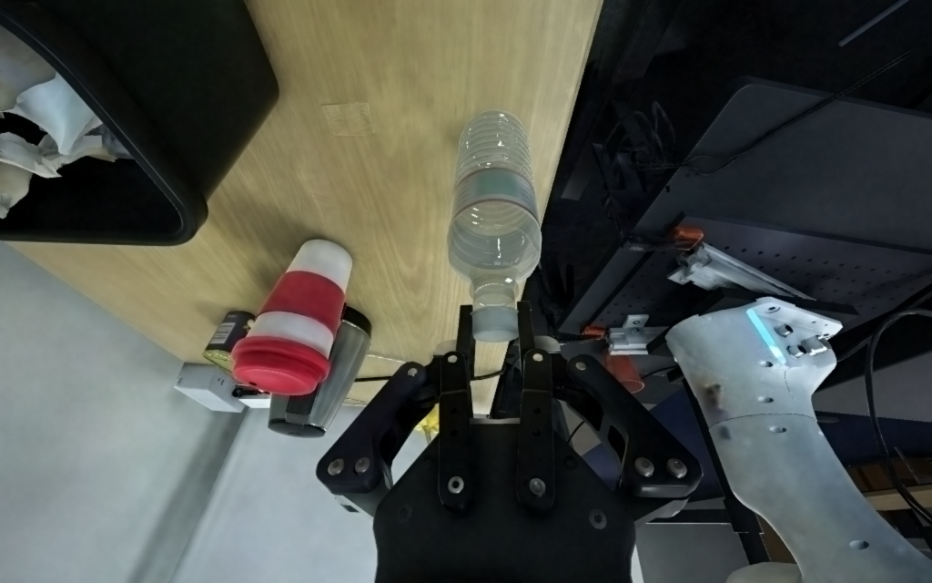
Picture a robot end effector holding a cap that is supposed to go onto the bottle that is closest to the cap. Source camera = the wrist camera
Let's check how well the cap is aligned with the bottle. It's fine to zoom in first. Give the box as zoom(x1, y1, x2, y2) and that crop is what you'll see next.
zoom(450, 260, 550, 360)
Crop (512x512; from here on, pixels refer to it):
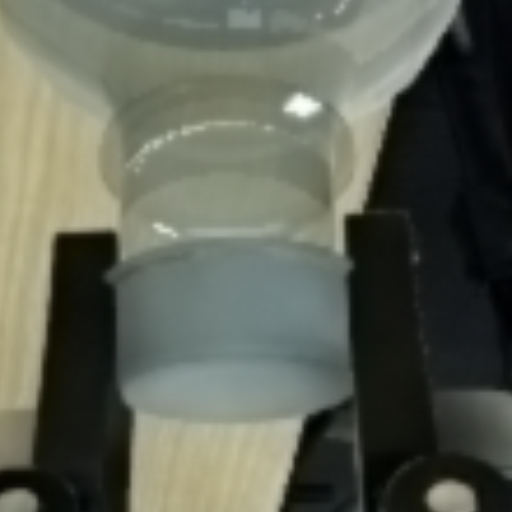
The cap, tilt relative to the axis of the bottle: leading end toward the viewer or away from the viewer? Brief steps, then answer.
If it were straight, the cap would be seen about 57° from end-on
It's seen about 70° from end-on
Its rear end leans 70 - 57 = 13° away from the viewer, so its leading end points toward the viewer
Answer: Toward
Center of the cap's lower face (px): x=231, y=285
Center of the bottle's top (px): x=227, y=189
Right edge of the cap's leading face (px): x=364, y=280
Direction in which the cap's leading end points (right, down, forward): [0.00, -0.91, 0.42]
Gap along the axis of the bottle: 15.6 mm
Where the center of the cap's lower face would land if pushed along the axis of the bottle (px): x=230, y=173
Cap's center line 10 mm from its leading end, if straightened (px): x=231, y=363
